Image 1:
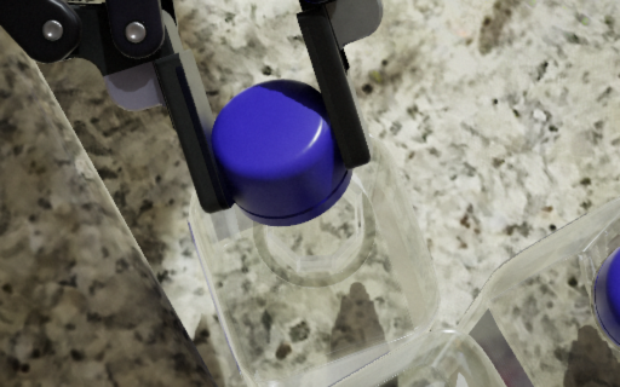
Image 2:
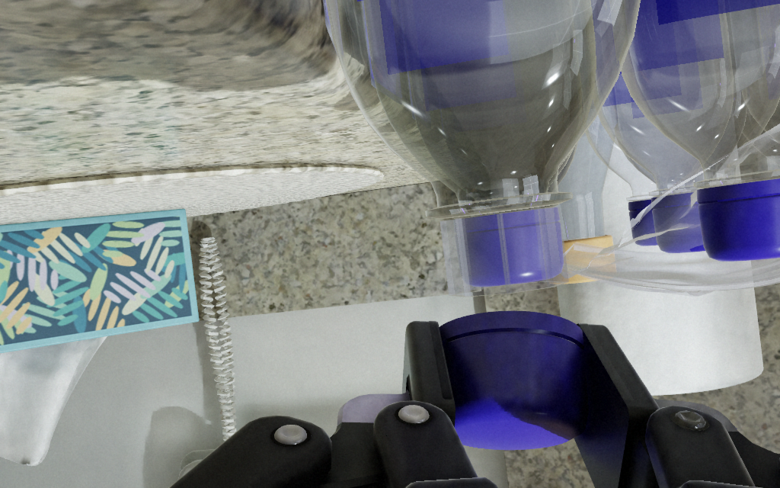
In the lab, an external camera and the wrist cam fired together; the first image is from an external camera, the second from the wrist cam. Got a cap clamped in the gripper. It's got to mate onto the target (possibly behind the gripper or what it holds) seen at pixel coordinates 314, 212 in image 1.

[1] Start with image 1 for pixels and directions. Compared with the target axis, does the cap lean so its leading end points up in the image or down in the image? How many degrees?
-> down, 23.1°
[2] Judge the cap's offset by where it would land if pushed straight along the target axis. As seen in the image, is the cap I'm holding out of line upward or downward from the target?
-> upward
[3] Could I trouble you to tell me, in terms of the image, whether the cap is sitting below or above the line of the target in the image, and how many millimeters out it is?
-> Above, 7.7 mm
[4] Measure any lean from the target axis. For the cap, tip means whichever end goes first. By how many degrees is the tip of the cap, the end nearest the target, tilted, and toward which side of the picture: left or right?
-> 15.3° to the right
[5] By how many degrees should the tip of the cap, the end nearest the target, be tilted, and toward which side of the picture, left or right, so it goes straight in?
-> 15.3° to the left
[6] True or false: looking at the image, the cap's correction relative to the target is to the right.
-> True
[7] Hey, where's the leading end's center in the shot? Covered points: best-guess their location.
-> [291, 173]
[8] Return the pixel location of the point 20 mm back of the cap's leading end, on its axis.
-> [268, 123]
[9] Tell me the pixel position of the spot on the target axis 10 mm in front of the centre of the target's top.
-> [314, 204]
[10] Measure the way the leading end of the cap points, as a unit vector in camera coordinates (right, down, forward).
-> [0.26, 0.57, 0.78]
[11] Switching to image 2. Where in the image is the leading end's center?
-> [506, 338]
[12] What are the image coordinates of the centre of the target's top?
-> [508, 288]
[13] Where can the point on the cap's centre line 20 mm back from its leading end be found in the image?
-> [510, 436]
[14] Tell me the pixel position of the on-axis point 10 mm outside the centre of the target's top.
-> [513, 334]
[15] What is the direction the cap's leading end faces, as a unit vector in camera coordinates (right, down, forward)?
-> [0.02, -0.89, 0.45]
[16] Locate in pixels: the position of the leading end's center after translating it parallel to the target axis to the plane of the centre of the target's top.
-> [501, 293]
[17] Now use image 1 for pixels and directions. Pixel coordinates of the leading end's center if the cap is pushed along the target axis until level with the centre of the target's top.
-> [292, 182]
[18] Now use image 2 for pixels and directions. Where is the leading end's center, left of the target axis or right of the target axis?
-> left
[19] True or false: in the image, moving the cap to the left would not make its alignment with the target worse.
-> False
